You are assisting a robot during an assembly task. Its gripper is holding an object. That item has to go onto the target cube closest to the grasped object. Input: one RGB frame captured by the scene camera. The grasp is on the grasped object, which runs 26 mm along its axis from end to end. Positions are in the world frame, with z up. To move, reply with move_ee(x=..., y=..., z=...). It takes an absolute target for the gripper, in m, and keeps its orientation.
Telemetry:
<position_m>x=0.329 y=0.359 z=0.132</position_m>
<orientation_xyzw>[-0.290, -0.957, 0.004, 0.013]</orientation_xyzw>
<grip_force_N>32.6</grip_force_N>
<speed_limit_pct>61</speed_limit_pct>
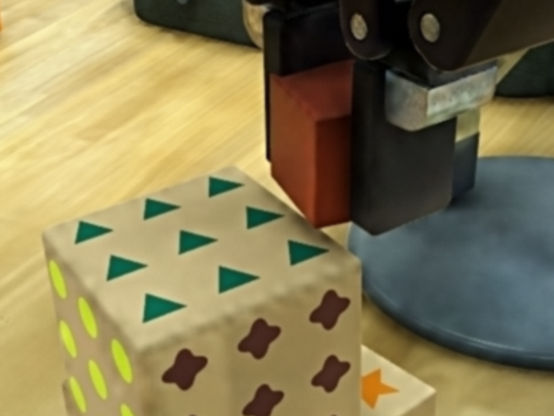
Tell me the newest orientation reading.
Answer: [-0.290, -0.957, 0.004, 0.013]
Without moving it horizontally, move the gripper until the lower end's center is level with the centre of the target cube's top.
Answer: move_ee(x=0.329, y=0.359, z=0.125)
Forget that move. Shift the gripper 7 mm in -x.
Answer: move_ee(x=0.322, y=0.359, z=0.132)
